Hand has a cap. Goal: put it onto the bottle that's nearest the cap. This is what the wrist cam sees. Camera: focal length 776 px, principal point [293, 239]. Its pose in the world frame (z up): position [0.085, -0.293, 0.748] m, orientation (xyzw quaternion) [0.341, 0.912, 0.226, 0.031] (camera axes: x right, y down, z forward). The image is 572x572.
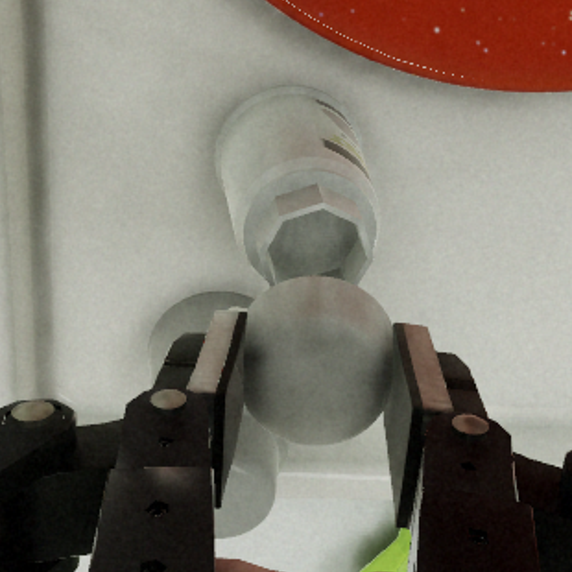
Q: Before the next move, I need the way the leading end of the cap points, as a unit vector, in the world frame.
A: [-0.09, 0.12, -0.99]

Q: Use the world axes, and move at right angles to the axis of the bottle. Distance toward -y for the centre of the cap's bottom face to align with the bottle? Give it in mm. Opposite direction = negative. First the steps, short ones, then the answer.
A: Move to the right ≈ 4.7 mm, along [-0.89, 0.45, 0.00]
Move further from the camera ≈ -7.7 mm, along [0.45, 0.89, 0.00]
y: 4.7 × 0.45 + -7.7 × 0.89 = -4.7 mm
So: 4.7

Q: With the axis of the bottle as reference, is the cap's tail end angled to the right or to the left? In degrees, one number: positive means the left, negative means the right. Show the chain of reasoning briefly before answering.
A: Leading end at [316, 346]
10 mm back along its center line: [314, 374]
If it were straight, that would be at [322, 375]
The difference has a component of 7.2 px to the left
At about 5.22 px/mm, that's 7.2 / 5.22 = 1.4 mm
Its tail end leans asin(1.4 / 10) = 8° that way, so its leading end points to the right
So: 8

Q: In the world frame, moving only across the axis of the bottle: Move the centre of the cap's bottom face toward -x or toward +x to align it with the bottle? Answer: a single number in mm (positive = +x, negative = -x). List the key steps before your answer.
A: Move to the right ≈ 4.7 mm, along [-0.89, 0.45, 0.00]
Move further from the camera ≈ -7.7 mm, along [0.45, 0.89, 0.00]
x: 4.7 × -0.89 + -7.7 × 0.45 = -7.6 mm
So: -7.6

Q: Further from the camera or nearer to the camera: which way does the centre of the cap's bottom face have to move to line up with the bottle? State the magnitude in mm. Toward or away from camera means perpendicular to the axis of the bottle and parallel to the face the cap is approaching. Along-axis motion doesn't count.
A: 7.7 mm nearer

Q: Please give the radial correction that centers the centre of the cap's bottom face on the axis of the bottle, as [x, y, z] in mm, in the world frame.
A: [-7.7, -4.8, 0.0]

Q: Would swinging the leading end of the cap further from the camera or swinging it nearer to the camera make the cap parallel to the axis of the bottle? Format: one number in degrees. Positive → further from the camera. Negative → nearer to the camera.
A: -4
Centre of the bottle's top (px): [316, 256]
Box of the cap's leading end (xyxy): [237, 275, 395, 411]
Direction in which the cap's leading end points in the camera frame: [0.05, -0.41, 0.91]

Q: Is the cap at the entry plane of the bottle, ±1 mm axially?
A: No
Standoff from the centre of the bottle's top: 23.3 mm
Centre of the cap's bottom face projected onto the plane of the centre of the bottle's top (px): [303, 290]
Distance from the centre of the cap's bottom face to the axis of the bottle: 9.0 mm
